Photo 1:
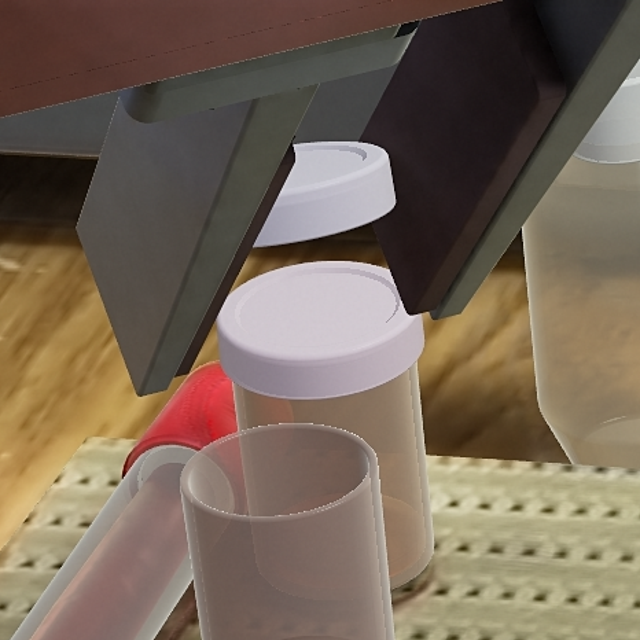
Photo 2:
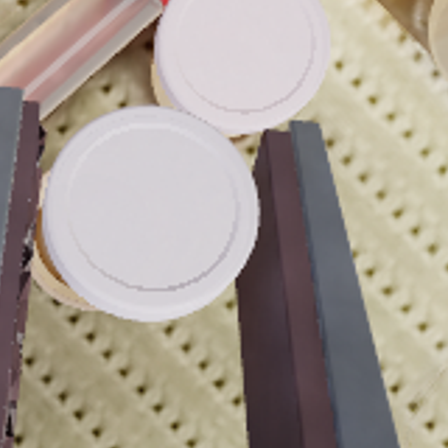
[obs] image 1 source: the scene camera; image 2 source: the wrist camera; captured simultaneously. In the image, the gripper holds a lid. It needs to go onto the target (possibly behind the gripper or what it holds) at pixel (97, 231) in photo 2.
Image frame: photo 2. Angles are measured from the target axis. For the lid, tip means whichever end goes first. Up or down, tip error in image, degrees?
Down 13°

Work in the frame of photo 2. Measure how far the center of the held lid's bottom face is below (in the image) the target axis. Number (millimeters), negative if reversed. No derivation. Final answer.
-1.4

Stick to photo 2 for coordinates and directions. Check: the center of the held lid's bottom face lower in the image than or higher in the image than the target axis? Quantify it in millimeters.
Higher, 1.4 mm

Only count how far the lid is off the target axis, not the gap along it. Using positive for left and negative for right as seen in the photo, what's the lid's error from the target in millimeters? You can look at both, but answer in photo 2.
-5.0 mm

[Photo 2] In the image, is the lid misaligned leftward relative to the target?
No
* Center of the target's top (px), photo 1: [278, 469]
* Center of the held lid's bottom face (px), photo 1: [285, 219]
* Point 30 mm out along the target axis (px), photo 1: [248, 218]
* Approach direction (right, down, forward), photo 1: [0.10, 0.87, 0.48]
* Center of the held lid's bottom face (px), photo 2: [146, 217]
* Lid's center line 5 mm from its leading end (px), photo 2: [151, 206]
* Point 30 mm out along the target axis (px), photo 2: [102, 230]
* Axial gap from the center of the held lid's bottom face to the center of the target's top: 27.7 mm
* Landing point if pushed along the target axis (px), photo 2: [133, 221]
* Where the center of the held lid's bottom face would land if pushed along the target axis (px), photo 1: [311, 450]
